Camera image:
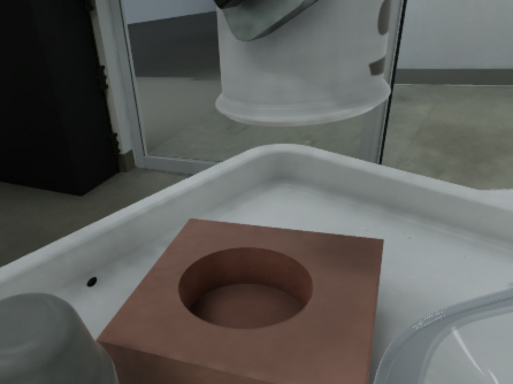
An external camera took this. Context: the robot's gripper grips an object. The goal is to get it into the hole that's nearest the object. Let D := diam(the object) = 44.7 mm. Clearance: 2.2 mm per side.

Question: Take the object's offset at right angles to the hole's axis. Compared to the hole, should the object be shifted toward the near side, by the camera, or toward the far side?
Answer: Toward the far side, 5 mm.
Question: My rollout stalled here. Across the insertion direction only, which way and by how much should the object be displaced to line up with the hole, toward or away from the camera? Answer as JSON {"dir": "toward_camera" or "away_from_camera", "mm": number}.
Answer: {"dir": "away_from_camera", "mm": 5}
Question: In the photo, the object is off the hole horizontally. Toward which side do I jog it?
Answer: The left side
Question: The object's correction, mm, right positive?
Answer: -16 mm
